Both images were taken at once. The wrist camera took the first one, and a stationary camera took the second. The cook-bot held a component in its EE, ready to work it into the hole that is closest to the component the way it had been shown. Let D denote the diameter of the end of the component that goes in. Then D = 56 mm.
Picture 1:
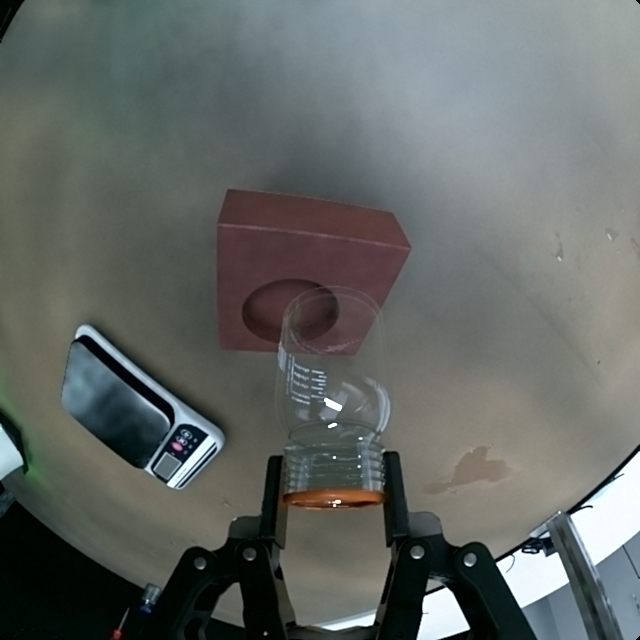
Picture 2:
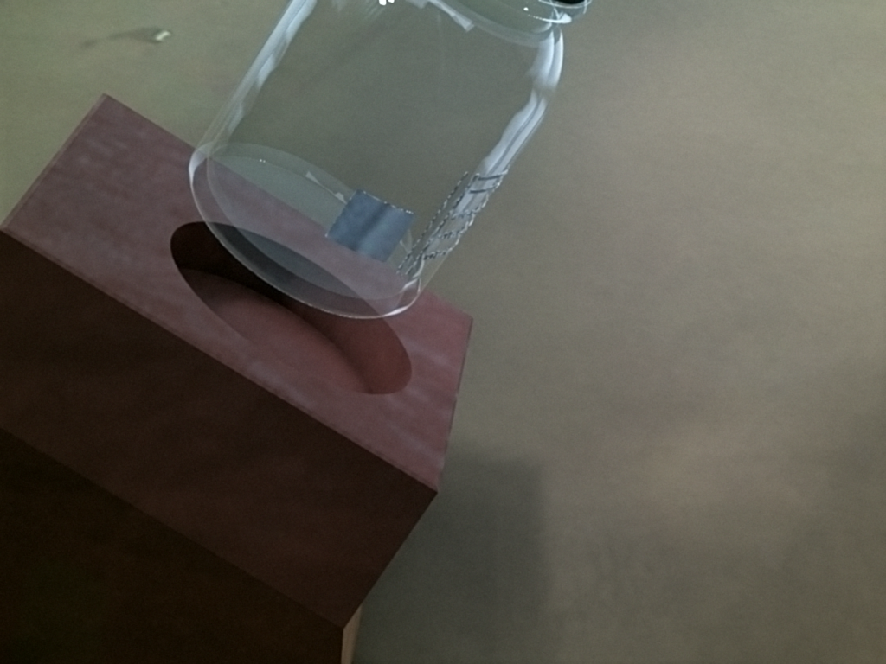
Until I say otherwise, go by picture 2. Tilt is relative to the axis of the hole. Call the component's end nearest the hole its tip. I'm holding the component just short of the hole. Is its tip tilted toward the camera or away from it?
Away from the camera.
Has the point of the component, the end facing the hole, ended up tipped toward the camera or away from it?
Away from it
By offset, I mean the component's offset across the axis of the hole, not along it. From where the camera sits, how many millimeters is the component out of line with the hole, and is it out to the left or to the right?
7 mm, to the left
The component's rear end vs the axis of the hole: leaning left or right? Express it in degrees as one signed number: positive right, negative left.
1
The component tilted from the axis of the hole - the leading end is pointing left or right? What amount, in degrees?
1° left
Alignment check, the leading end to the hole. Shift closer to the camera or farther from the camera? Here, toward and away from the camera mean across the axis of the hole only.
Closer
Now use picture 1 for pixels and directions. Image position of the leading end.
[332, 318]
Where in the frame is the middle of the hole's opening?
[290, 315]
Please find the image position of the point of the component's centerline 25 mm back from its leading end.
[333, 355]
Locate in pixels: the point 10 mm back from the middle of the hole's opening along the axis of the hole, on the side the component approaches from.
[291, 328]
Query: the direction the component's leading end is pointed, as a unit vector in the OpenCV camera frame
[0.01, -0.76, 0.65]
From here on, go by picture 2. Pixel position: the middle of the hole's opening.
[292, 306]
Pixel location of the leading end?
[298, 236]
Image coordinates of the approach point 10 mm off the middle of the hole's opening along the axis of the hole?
[317, 267]
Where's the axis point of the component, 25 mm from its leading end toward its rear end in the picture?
[358, 146]
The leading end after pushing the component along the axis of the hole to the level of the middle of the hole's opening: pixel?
[285, 255]
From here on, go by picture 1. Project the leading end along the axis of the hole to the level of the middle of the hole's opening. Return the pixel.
[331, 311]
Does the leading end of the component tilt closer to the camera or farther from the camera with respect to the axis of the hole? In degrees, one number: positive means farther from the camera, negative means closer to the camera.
1
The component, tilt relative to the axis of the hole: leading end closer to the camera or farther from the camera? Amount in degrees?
1° farther
